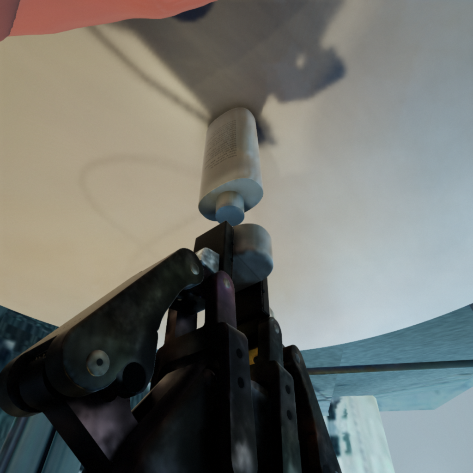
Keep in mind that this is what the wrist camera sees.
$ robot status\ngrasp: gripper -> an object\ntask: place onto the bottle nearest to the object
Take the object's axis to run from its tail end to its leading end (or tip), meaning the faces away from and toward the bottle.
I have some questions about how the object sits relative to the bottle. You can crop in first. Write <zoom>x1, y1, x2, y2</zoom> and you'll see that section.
<zoom>160, 190, 270, 300</zoom>
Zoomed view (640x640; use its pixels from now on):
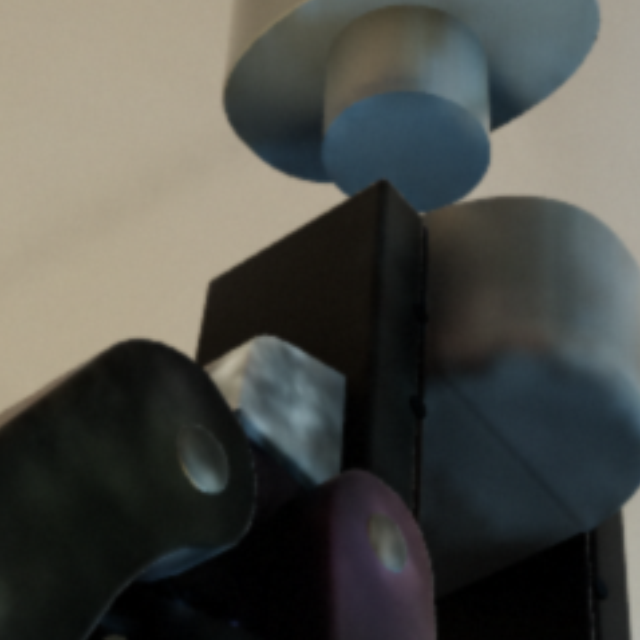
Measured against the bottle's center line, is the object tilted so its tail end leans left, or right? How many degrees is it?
3° left
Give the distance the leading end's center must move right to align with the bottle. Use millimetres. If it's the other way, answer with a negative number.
-2
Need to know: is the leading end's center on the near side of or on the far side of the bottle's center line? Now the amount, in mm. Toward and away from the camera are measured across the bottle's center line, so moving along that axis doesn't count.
2 mm to the far side
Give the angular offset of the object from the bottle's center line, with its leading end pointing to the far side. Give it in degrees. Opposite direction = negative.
8
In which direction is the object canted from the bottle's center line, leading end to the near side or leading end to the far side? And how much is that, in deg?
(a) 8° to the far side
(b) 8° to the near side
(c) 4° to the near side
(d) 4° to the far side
a
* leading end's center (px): [426, 342]
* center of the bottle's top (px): [406, 154]
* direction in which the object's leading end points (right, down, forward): [0.04, -0.64, 0.77]
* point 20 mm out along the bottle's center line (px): [406, 296]
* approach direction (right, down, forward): [-0.01, -0.74, 0.67]
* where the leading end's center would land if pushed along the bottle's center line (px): [424, 168]
